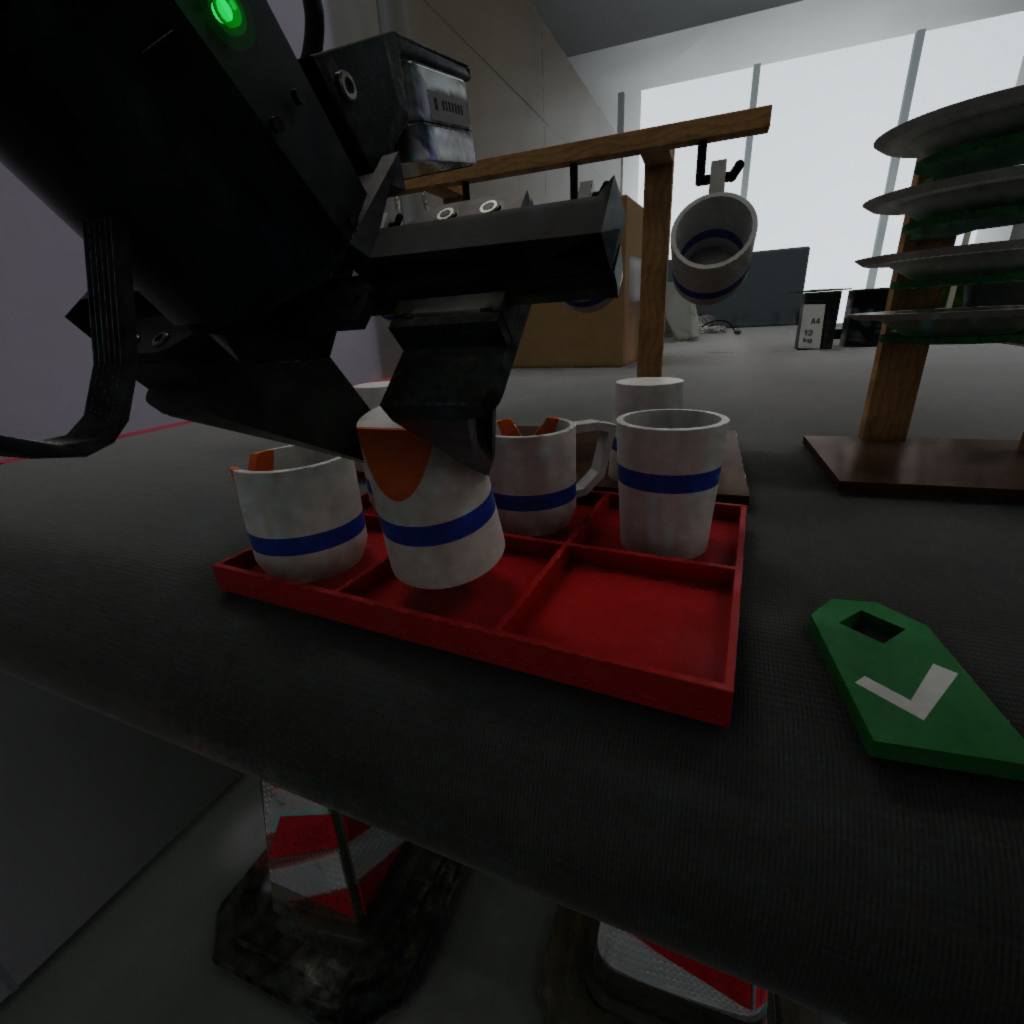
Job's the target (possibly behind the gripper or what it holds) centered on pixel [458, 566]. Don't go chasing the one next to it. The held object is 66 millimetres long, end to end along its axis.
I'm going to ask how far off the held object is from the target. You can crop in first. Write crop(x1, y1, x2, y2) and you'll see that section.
crop(180, 270, 640, 730)
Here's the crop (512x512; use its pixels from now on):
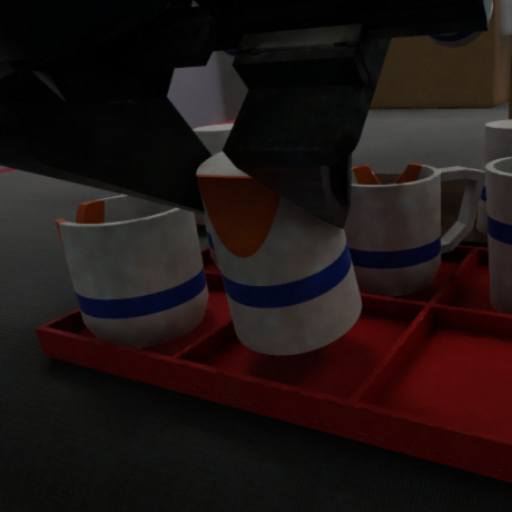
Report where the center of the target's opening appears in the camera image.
x=309, y=329
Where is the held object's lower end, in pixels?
x=298, y=312
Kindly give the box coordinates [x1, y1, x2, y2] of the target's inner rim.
[175, 284, 426, 399]
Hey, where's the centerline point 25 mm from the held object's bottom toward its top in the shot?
x=285, y=260
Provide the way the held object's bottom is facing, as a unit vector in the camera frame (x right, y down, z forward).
[0.13, 0.84, 0.53]
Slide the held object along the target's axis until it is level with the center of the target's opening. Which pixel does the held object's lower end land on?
x=301, y=332
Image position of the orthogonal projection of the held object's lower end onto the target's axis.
x=307, y=310
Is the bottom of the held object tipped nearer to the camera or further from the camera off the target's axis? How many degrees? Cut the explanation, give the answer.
10° further
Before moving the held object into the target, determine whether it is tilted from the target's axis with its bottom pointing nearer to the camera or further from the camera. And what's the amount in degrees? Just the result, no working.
10° further
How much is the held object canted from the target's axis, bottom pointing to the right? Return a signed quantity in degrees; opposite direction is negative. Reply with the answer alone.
6
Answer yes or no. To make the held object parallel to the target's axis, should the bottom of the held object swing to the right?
No
